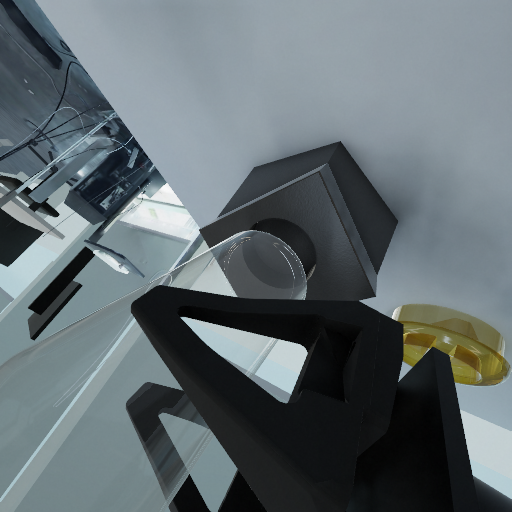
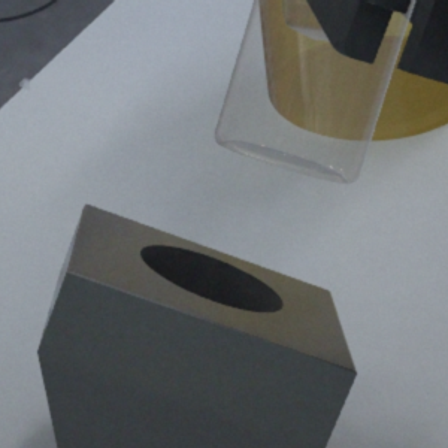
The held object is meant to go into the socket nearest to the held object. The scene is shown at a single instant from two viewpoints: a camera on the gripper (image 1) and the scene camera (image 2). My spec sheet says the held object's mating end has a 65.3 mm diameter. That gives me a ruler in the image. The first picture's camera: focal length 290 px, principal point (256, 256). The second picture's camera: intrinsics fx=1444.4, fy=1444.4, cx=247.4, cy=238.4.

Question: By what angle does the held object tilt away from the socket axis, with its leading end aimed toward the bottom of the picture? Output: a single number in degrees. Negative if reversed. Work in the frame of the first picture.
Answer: 2.9
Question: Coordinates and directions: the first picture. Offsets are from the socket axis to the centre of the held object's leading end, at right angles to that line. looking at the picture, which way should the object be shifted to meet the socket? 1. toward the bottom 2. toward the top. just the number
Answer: 1
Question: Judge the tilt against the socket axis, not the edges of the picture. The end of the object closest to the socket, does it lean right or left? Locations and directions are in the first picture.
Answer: It leans right.
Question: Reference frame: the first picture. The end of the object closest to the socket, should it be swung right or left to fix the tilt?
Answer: It should be swung left.
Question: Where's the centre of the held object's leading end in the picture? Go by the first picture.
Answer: (261, 276)
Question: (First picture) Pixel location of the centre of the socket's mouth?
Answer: (277, 255)
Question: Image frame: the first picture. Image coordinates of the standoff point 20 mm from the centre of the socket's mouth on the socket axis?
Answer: (270, 265)
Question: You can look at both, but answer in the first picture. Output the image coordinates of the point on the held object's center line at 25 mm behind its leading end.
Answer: (242, 293)
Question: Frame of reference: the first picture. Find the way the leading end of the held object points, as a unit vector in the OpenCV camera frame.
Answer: [0.47, -0.35, 0.81]
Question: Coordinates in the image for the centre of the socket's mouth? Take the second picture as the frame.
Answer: (212, 277)
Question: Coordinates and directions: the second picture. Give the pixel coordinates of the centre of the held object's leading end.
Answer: (284, 162)
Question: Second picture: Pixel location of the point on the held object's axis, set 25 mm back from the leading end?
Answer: (301, 107)
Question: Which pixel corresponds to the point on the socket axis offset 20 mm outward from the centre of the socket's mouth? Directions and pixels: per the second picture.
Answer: (228, 236)
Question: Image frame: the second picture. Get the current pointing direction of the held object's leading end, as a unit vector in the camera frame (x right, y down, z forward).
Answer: [-0.29, 0.95, 0.15]
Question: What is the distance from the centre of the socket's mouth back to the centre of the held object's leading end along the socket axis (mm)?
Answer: 57.5
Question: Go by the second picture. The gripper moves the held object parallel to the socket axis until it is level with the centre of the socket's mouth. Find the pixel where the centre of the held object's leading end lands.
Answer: (237, 281)
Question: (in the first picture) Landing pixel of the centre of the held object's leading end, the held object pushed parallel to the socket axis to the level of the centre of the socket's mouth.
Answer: (285, 243)
